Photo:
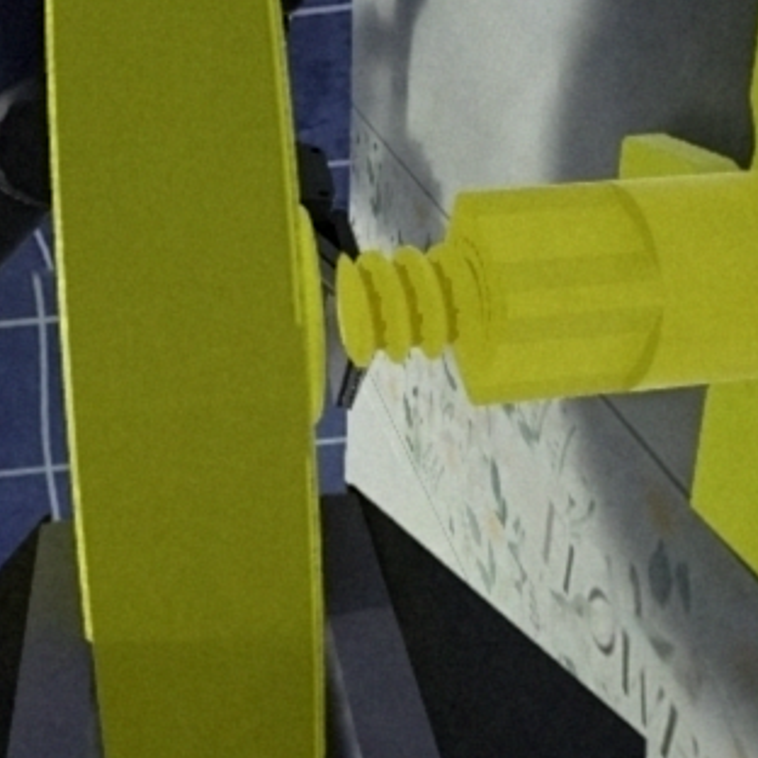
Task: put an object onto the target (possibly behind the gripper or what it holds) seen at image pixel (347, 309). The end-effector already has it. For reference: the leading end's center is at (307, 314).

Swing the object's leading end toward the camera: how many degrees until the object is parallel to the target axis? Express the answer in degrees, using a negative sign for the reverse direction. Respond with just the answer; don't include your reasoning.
-2

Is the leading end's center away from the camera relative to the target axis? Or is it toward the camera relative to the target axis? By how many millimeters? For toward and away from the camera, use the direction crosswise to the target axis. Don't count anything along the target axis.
Can't tell exactly from this view: somewhere between 3.0 mm toward and 7.0 mm away. I'd look again from closer, or from another side.

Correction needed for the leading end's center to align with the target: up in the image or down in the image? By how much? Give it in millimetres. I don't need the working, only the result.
up, 0.2 mm

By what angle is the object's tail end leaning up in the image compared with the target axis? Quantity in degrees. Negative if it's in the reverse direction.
1
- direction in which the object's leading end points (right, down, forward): [0.99, -0.07, 0.12]
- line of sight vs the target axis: 78°
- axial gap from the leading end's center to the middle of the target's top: 7.1 mm
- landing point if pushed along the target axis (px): (344, 311)
